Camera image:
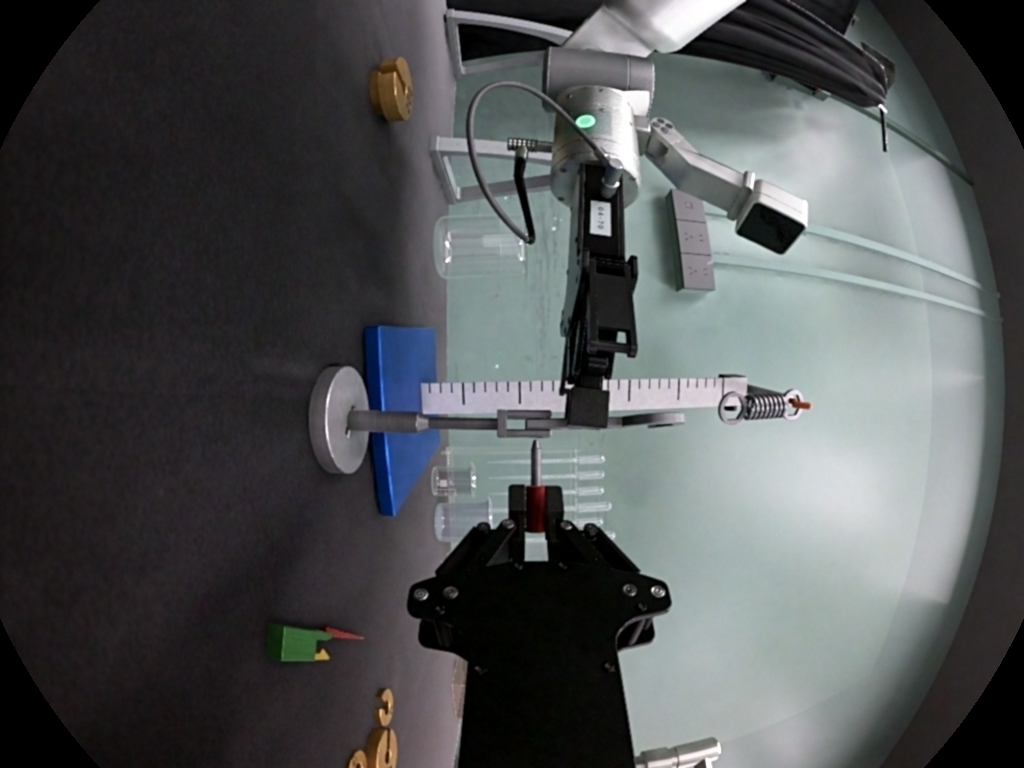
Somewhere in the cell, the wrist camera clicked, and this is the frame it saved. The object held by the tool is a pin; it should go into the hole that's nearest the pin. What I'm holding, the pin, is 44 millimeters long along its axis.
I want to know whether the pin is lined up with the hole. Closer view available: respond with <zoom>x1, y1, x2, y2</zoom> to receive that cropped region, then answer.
<zoom>490, 420, 590, 520</zoom>
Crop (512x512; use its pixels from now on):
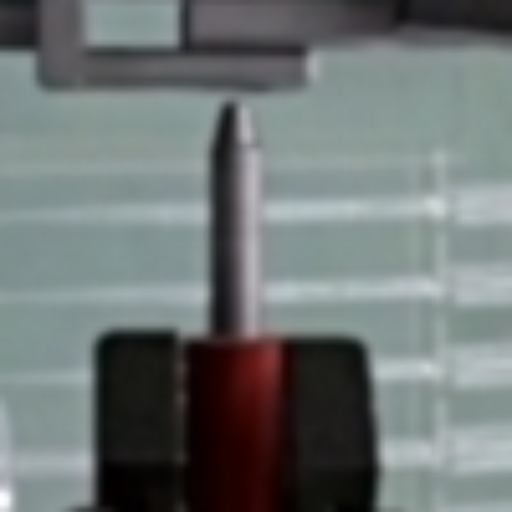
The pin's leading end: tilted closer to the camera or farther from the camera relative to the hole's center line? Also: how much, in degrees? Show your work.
If it were straight, the pin would be seen about 87° from end-on
It's seen about 87° from end-on
Its tail end leans 87 - 87 = 0°
Answer: 0 degrees
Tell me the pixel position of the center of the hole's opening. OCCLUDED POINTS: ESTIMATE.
(238, 89)
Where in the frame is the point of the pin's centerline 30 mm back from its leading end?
(234, 426)
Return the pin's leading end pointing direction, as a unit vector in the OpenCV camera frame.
[0.01, -0.98, 0.19]
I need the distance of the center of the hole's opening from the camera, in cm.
18.9 cm
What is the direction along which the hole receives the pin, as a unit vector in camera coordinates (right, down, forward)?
[0.01, -0.98, 0.19]
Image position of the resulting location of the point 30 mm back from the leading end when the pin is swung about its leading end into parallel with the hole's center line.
(233, 426)
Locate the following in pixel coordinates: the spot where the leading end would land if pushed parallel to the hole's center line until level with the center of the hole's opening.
(236, 85)
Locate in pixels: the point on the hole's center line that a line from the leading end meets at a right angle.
(238, 105)
